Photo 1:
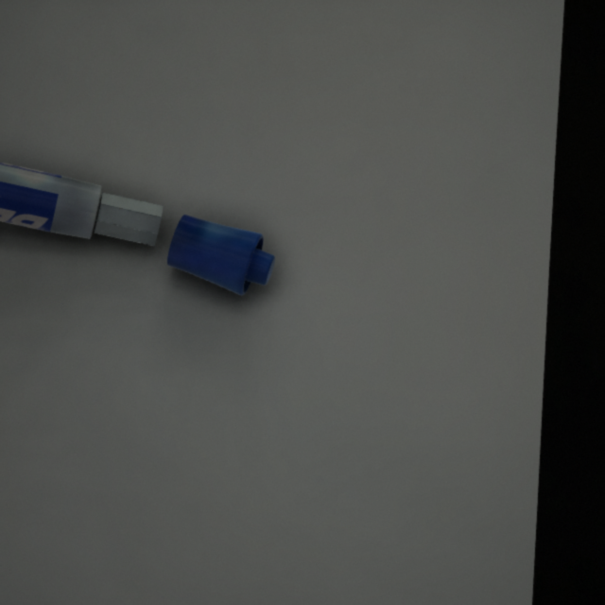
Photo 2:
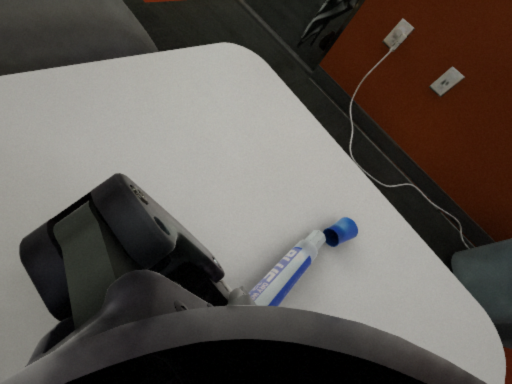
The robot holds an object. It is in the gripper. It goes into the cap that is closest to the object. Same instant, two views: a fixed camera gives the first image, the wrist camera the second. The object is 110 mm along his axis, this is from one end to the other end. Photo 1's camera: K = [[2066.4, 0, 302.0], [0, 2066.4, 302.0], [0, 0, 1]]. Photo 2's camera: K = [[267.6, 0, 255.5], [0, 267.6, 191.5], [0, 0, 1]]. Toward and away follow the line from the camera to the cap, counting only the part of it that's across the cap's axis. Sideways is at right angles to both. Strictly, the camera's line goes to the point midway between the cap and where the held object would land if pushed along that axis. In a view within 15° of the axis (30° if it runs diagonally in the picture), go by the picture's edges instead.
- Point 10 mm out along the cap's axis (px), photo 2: [322, 242]
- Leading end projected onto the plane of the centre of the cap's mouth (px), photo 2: [324, 233]
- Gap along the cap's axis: 7.6 mm
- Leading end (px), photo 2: [318, 237]

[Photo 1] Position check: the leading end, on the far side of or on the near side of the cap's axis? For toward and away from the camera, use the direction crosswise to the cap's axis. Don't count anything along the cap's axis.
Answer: Far side

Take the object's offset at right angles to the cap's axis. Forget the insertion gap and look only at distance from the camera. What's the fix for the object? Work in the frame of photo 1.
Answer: Move it toward the camera.
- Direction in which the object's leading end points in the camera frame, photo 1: [0.97, 0.21, 0.14]

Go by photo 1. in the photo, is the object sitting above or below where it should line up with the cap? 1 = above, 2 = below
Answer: 1
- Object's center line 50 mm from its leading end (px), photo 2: [286, 273]
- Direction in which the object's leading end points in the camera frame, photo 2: [0.59, -0.35, 0.73]
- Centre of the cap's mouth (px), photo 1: [176, 240]

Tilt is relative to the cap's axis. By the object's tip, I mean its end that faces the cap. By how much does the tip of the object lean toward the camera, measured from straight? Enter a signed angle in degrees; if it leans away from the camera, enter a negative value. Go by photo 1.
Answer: -14°
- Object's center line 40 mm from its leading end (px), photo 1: [24, 196]
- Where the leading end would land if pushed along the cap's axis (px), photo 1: [182, 233]
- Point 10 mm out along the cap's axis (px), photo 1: [144, 229]
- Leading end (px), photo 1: [158, 225]
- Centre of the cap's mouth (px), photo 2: [330, 237]

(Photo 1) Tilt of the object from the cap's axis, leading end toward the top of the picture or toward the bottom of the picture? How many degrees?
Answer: Up, 6 deg

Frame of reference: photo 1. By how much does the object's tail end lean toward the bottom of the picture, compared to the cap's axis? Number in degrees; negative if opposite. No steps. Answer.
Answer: 6

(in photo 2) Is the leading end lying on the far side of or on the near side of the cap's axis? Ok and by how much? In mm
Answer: Far side, 4.0 mm

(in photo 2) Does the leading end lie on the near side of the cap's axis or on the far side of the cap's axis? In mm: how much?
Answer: Far side, 4.0 mm
